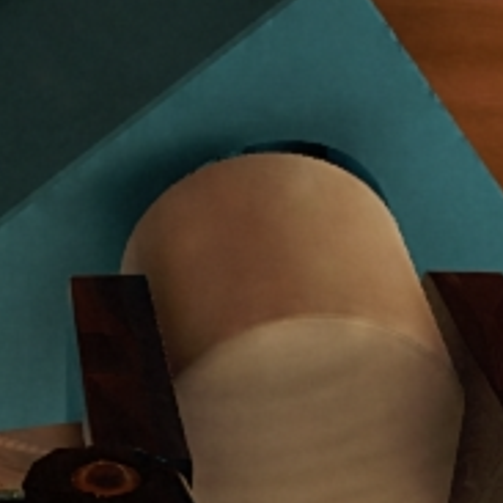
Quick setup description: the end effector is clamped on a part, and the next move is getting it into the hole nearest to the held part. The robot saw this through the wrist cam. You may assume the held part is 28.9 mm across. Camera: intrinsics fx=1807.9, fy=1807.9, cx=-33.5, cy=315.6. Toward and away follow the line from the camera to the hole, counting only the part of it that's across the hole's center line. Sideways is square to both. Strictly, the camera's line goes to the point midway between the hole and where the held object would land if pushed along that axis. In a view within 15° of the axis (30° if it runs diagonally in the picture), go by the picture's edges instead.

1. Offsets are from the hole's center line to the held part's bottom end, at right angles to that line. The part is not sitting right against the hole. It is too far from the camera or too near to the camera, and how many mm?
Too near to the camera, by 6 mm.
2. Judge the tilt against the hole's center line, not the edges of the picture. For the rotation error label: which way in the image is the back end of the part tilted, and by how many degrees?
Left, 9.1°
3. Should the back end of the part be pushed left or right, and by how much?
Right, 9.1°
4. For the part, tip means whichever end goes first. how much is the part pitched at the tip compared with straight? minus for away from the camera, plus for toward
-10.8°
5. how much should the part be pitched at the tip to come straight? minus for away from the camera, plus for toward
+10.8°
